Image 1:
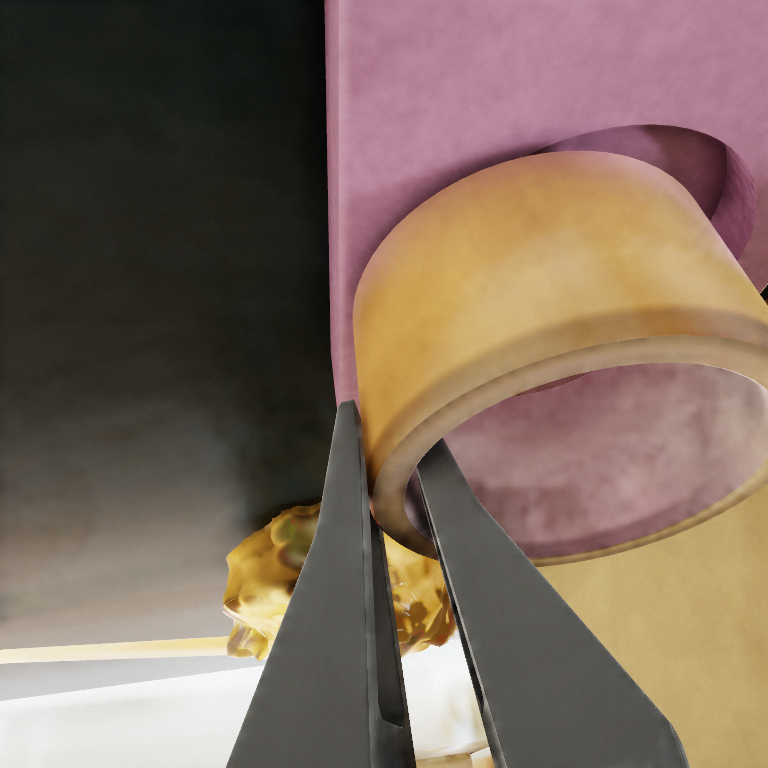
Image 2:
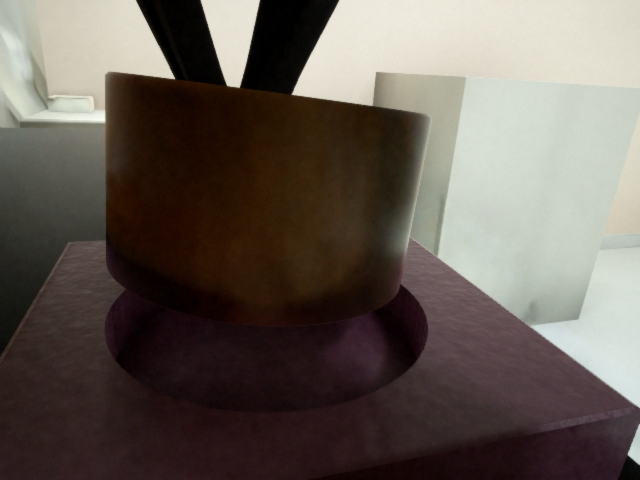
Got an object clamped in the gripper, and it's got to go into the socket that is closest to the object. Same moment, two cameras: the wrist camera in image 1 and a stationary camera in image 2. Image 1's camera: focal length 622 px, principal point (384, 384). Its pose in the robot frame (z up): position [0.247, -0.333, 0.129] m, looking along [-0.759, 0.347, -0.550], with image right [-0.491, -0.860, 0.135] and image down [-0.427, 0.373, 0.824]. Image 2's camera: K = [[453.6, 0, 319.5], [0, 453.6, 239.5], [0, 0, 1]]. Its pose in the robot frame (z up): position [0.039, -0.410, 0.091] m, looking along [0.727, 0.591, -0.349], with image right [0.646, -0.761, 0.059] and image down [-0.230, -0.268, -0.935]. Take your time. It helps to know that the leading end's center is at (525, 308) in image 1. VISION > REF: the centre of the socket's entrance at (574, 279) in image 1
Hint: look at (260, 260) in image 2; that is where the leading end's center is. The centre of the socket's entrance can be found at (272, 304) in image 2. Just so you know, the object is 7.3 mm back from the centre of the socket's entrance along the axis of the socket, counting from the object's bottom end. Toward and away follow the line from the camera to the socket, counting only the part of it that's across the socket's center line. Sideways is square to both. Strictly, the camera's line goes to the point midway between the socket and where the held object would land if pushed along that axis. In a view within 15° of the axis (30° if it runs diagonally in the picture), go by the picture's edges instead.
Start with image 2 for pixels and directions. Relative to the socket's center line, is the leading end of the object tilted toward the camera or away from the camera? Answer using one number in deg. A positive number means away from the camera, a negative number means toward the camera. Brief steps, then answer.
If it were straight, the object would be seen about 67° from end-on
It's seen about 70° from end-on
Its back end leans 70 - 67 = 3° away from the camera, so its leading end points toward the camera
=> -3
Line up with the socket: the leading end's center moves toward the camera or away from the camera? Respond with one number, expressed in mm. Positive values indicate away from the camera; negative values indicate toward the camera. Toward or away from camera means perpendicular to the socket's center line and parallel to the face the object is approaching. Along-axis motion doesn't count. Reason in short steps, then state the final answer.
Image 2: leading end at (260, 260), socket at (272, 304)
Image 1: leading end at (525, 308), socket at (574, 279)
Let g be the gap along the axis, d the offset away from image 2's camera, and s the offset to the right in image 2
s ≈ -3.8 mm
In image 2 it looks 13.0 mm out along the axis: 0.88 g + 0.48 d + 0.01 s = 13.0
In image 1 it looks 1.9 mm out along the axis: 0.79 g - 0.41 d - 0.45 s = 1.9
Solving: g = 7.3 mm, d = 13.7 mm
=> -13.7
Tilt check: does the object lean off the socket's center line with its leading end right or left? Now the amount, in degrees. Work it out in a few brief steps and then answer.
Leading end at (260, 260)
30 mm back along its center line: (269, 160)
If it were straight, that would be at (261, 160)
The difference has a component of 8.2 px right
At about 3.62 px/mm, that's 8.2 / 3.62 = 2.3 mm
Its back end leans asin(2.3 / 30) = 4° that way, so its leading end points left
=> left, 4°
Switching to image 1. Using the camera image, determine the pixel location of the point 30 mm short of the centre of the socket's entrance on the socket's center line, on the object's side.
(615, 378)
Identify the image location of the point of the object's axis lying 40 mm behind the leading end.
(573, 448)
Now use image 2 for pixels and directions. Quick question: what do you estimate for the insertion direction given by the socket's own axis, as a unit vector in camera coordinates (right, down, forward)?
[-0.06, 0.94, 0.35]
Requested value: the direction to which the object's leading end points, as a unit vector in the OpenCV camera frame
[-0.13, 0.95, 0.28]
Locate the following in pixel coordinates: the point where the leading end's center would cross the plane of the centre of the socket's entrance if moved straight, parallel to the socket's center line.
(260, 282)
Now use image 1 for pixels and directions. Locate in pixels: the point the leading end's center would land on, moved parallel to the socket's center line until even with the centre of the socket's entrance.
(518, 286)
